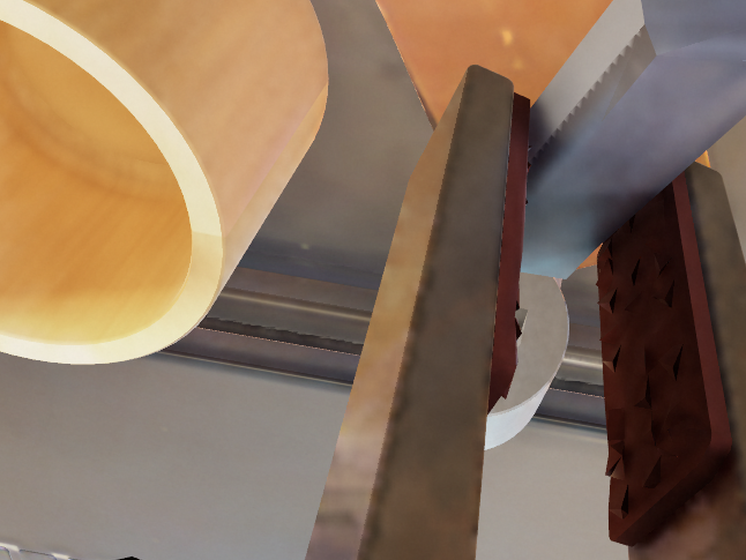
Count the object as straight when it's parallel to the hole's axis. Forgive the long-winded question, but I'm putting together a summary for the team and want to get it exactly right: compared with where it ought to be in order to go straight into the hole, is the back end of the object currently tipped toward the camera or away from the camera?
Away

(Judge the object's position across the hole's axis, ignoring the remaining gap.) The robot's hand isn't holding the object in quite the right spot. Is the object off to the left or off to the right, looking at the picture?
It's off to the right.

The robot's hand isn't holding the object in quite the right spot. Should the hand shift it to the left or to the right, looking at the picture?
It should shift it to the left.

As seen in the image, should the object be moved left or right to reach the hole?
Left

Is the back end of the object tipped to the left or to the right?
right

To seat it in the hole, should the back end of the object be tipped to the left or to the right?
left

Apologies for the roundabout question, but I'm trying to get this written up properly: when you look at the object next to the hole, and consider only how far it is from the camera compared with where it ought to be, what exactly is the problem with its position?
It's too close to the camera

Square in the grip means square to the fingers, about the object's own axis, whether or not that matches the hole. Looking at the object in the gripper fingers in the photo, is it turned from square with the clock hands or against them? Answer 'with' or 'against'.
against

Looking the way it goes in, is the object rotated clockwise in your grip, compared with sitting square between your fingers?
No

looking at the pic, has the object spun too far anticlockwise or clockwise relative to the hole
anticlockwise
